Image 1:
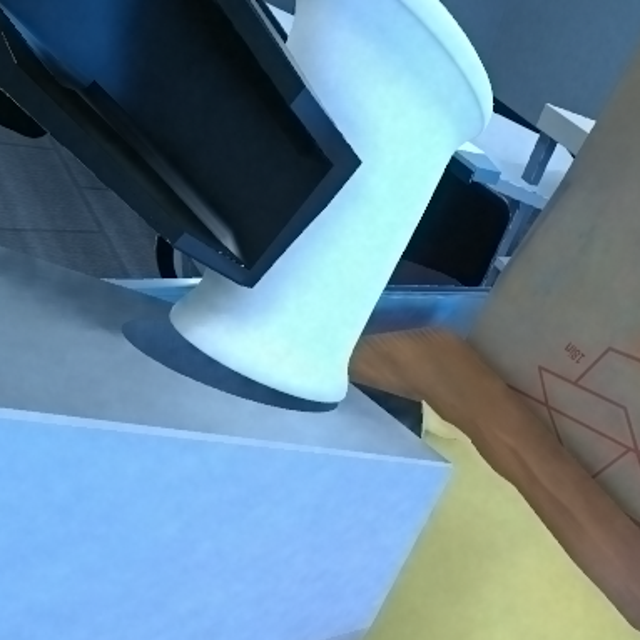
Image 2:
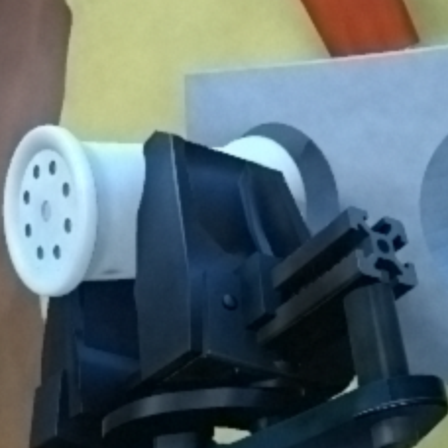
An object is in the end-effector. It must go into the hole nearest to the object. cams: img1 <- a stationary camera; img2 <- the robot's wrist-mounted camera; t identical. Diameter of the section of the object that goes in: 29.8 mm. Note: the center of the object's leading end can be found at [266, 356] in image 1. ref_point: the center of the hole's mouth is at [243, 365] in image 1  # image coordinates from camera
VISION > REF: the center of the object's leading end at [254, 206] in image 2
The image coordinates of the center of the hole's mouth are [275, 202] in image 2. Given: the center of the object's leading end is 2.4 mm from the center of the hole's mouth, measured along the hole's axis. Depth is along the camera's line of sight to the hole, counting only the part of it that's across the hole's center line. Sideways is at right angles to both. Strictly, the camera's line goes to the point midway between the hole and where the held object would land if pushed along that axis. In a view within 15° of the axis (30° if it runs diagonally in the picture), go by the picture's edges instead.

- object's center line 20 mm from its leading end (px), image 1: [314, 246]
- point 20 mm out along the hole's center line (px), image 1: [280, 246]
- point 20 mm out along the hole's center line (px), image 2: [202, 214]
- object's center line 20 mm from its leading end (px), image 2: [177, 210]
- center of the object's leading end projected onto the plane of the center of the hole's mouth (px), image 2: [262, 205]
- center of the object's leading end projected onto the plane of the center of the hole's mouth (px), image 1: [262, 368]
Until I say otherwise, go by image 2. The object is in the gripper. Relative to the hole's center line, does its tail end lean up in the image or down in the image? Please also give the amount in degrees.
5° up
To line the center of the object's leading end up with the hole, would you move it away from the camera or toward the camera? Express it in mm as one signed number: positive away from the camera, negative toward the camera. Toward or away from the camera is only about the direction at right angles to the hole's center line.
-4
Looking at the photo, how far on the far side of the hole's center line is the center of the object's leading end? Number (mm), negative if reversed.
4
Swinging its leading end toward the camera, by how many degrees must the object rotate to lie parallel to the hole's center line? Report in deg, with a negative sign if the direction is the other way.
-2
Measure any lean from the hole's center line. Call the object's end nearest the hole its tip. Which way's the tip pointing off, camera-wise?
Toward the camera.
